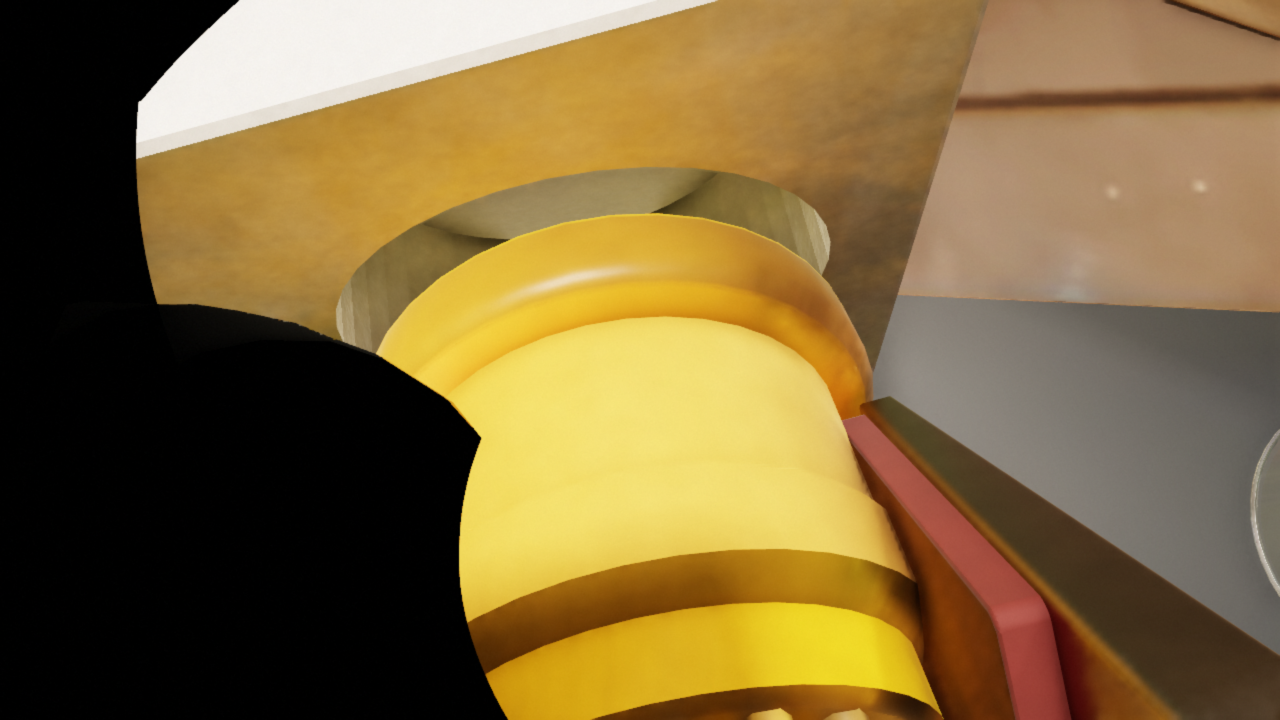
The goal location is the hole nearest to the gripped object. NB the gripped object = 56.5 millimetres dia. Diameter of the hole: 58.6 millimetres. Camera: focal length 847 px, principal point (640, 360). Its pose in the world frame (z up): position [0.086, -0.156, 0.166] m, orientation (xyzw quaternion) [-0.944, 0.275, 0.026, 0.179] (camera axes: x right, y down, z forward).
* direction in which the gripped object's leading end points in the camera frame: [-0.16, -0.72, 0.67]
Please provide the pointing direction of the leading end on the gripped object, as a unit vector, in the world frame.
[0.28, 0.88, -0.38]
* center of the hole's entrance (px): (591, 308)
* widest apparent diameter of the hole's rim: 499 px
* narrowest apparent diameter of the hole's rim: 213 px
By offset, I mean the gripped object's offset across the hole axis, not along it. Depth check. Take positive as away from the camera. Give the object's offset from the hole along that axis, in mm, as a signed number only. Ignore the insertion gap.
+1
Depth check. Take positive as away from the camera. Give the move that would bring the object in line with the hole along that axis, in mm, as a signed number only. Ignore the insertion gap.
-1
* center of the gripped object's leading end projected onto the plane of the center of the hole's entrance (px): (598, 310)
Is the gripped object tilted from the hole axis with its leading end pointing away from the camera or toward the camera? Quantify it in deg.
away, 22.2°
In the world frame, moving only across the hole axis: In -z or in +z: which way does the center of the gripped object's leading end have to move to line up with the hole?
+z
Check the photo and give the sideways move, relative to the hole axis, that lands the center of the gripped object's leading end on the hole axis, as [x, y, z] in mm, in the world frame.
[-0.7, 0.3, 1.0]
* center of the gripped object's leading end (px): (615, 397)
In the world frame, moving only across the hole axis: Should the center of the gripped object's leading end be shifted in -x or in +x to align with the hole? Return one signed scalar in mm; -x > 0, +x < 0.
+1
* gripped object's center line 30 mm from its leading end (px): (658, 636)
